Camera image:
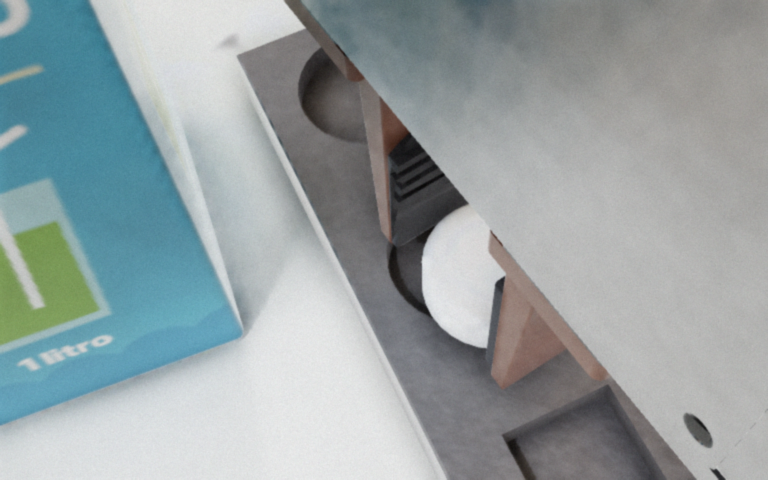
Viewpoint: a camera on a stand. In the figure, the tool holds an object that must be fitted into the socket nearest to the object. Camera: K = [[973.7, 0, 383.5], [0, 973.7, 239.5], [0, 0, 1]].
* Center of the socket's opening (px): (464, 252)
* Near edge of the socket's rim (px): (460, 324)
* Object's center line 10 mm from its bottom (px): (494, 264)
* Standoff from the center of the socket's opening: 5.0 mm
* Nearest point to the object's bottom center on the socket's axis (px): (465, 242)
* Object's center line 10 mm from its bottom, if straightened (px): (494, 263)
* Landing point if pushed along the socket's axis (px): (492, 294)
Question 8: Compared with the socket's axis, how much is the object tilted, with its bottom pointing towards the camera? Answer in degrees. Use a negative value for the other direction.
0
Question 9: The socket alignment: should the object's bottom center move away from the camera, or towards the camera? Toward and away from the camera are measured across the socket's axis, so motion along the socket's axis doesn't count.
Away
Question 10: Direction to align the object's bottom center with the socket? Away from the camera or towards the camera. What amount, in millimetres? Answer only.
Away, 10.5 mm
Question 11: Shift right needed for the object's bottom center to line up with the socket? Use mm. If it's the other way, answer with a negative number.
-6.8
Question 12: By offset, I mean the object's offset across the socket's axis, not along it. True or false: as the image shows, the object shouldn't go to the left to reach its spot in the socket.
False
